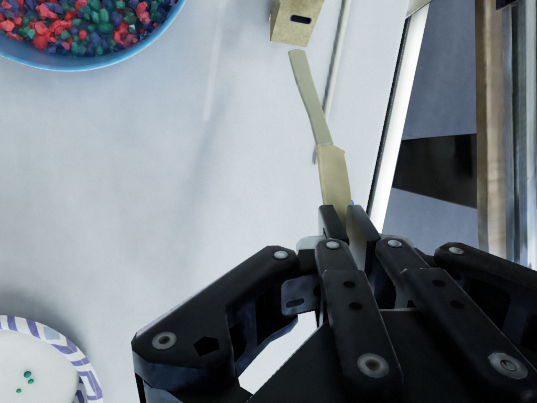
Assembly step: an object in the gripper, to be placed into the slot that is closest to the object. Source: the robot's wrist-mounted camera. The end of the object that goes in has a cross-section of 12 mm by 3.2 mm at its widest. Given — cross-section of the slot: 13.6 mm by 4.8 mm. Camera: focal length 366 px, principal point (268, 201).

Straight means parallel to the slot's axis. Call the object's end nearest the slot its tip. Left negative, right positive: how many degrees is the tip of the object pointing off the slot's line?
-7°
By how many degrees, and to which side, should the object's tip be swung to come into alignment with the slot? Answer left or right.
7 degrees, right
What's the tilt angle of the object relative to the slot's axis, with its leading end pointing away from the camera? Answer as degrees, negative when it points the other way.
+7
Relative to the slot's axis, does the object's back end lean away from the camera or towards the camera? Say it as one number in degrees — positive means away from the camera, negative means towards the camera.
-7
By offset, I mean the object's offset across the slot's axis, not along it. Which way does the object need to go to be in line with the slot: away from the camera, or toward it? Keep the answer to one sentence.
It needs to go toward the camera.
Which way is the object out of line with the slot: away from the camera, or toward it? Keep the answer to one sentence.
It is out of line away from the camera.
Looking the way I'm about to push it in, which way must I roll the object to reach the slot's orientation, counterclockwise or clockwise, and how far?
Clockwise, 8°.
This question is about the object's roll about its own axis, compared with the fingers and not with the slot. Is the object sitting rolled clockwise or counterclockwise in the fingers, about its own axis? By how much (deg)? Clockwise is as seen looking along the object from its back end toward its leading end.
4° clockwise
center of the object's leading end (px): (296, 50)
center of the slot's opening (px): (300, 19)
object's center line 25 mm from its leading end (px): (301, 75)
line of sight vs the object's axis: 37°
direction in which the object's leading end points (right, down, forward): [-0.10, -0.84, 0.53]
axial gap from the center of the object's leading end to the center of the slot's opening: 25.4 mm
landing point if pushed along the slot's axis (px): (295, 22)
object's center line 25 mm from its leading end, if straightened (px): (296, 80)
